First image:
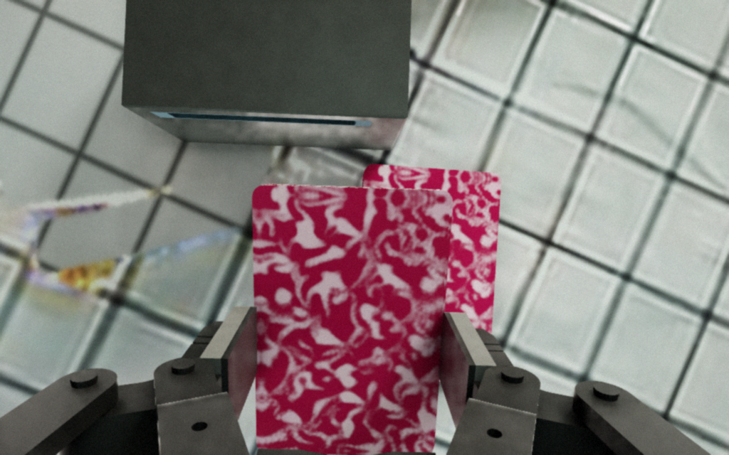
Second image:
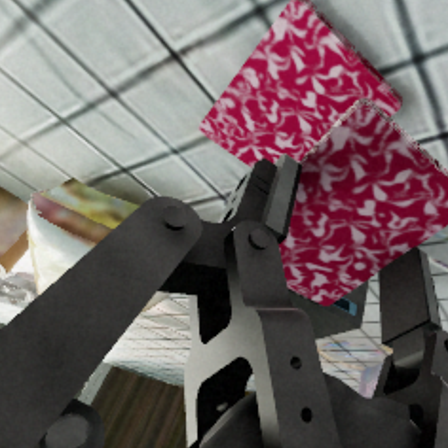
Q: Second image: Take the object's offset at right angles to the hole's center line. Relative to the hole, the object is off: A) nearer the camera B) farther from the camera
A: A
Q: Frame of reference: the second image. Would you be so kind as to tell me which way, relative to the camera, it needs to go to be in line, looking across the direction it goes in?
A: Away from the camera
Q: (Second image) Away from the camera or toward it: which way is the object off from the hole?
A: toward
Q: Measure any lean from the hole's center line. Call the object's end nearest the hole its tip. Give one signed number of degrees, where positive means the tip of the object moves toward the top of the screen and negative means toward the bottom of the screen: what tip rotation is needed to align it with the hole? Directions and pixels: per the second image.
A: 9
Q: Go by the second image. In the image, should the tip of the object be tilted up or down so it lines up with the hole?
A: up
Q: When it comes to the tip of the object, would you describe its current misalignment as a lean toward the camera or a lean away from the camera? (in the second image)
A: Toward
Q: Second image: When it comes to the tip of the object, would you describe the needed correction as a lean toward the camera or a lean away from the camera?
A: Away
